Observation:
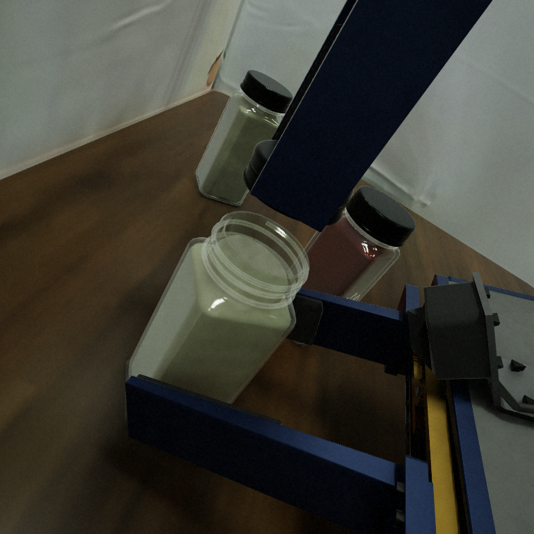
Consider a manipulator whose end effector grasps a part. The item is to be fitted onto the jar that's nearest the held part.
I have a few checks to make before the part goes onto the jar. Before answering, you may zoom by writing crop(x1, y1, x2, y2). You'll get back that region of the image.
crop(140, 100, 350, 310)
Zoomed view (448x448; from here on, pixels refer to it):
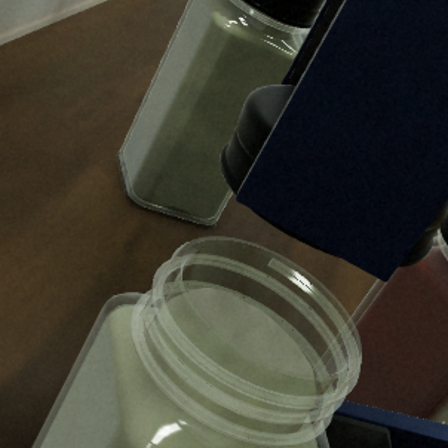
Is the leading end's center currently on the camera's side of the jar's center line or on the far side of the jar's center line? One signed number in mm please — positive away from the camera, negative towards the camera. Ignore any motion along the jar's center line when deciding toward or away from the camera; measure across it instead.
24
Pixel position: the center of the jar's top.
(271, 304)
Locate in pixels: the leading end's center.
(326, 201)
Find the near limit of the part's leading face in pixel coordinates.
(299, 242)
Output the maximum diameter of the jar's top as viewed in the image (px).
218 px
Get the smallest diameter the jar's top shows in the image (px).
108 px
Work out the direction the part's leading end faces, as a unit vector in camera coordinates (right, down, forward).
[-0.37, 0.76, 0.54]
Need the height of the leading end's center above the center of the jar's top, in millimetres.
10 mm
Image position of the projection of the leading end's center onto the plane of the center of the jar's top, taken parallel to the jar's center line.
(298, 245)
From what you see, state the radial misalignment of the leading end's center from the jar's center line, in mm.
24 mm
